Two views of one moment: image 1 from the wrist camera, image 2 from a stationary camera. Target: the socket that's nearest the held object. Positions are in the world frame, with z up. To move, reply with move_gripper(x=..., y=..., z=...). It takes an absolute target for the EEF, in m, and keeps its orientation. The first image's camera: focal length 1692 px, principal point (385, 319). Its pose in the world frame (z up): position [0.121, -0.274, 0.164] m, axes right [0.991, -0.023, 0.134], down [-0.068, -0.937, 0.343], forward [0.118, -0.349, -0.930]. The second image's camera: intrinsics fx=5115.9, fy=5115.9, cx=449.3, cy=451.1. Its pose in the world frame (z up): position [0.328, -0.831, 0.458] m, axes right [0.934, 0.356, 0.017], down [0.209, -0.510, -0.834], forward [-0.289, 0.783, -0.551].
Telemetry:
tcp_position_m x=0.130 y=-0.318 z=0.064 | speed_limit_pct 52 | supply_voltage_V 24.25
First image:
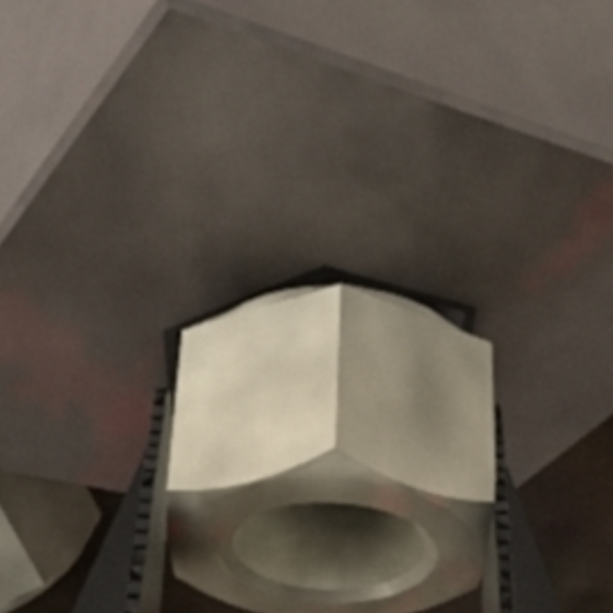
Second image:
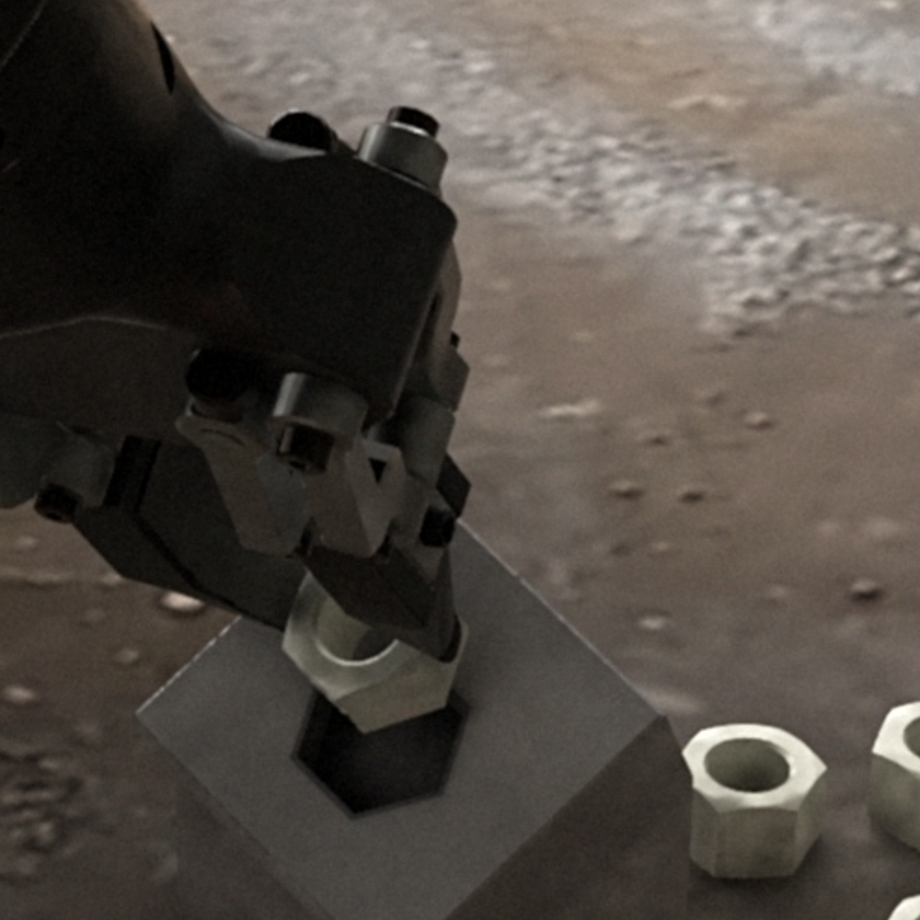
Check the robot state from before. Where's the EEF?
x=0.130 y=-0.318 z=0.064

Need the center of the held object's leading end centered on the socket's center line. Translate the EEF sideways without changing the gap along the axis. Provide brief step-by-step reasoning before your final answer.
Now at x=0.130 y=-0.318 z=0.064
Move by x=0.000 y=-0.007 z=-0.005
x: 0.130 + 0.000 = 0.130
y: -0.318 - 0.007 = -0.325
z: 0.064 - 0.005 = 0.059
Final answer: move_gripper(x=0.130, y=-0.325, z=0.059)
